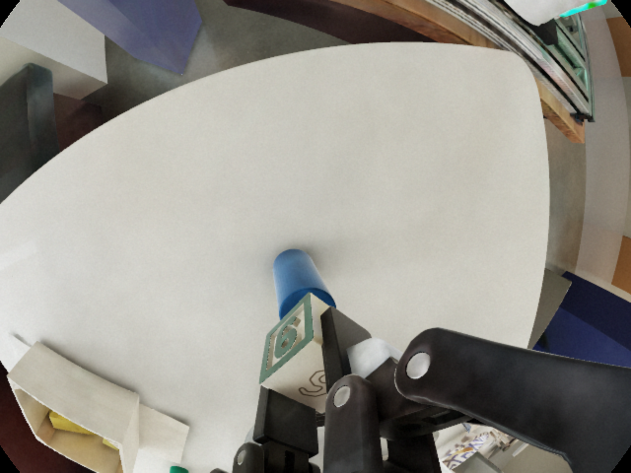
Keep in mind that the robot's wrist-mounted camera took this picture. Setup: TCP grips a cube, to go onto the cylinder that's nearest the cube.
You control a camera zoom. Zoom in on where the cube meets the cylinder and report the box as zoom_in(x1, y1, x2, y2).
zoom_in(230, 230, 410, 410)
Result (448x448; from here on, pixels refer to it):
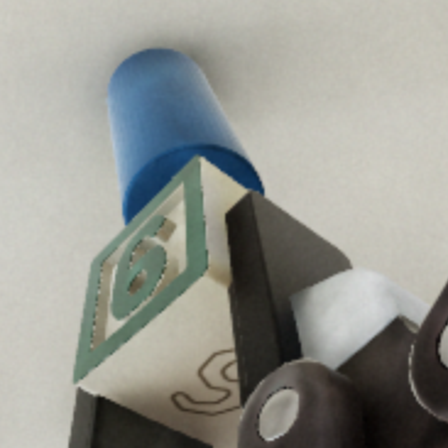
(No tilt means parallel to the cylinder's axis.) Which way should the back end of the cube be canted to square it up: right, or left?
It should be canted right.
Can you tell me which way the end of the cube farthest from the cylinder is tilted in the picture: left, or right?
Left
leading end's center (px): (207, 254)
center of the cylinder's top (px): (195, 211)
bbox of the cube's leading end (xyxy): [89, 151, 325, 336]
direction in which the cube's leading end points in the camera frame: [-0.06, -0.29, 0.95]
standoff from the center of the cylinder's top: 14.3 mm
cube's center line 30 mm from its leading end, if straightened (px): (251, 373)
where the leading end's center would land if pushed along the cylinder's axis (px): (193, 211)
